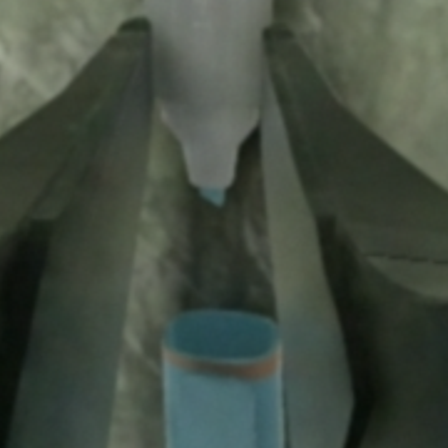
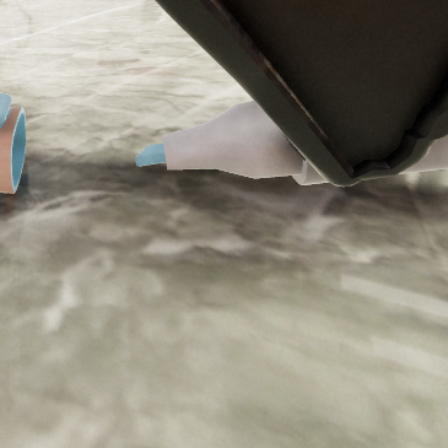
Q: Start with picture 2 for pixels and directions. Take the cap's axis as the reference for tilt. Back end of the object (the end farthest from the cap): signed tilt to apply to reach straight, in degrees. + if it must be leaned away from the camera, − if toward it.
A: 11°
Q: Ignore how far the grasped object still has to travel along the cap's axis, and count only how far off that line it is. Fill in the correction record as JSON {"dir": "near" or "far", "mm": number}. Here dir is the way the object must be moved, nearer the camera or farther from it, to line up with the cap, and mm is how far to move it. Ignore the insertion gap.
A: {"dir": "near", "mm": 2}
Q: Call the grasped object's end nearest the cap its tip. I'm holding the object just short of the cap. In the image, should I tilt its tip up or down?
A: Up
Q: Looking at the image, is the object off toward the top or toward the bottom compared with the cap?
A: It's off toward the bottom of the image.
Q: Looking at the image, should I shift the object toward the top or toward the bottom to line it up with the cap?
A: Shift it toward the top of the image.
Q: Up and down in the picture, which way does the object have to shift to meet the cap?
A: Up
